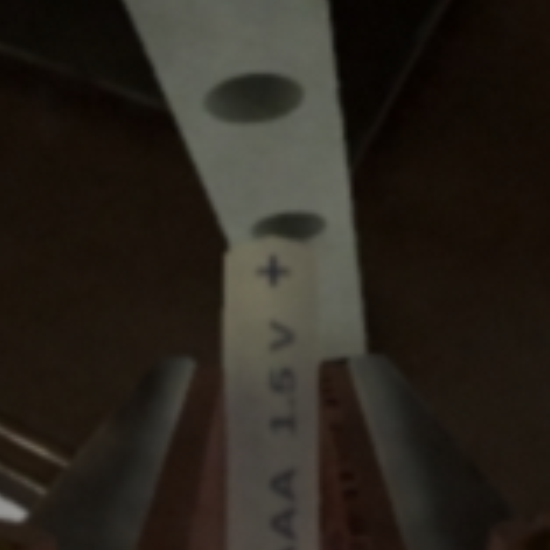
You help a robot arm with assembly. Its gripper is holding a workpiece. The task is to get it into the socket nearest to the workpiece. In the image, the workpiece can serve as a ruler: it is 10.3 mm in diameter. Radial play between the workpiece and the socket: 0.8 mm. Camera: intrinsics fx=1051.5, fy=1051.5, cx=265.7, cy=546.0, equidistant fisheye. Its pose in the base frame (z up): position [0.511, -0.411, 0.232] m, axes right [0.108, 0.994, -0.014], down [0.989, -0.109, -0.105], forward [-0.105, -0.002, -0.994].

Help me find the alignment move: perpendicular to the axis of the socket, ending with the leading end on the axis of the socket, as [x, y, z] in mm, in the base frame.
[0.0, 0.1, -2.5]
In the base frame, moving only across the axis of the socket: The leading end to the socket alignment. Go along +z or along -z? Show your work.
Move right ≈ 0.0 mm, along [0.00, 1.00, 0.04]
Move to the far side ≈ 2.5 mm, along [0.00, 0.04, -1.00]
z: 0.0 × 0.04 + 2.5 × -1.0 = -2.5 mm
Answer: -z
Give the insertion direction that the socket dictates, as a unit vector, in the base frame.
[-1.00, 0.00, 0.00]
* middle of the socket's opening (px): [253, 99]
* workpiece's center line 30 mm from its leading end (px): [272, 512]
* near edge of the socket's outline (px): [250, 73]
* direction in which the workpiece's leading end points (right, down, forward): [0.00, -0.99, 0.13]
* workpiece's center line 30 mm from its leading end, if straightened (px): [302, 512]
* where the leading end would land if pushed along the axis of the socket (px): [252, 88]
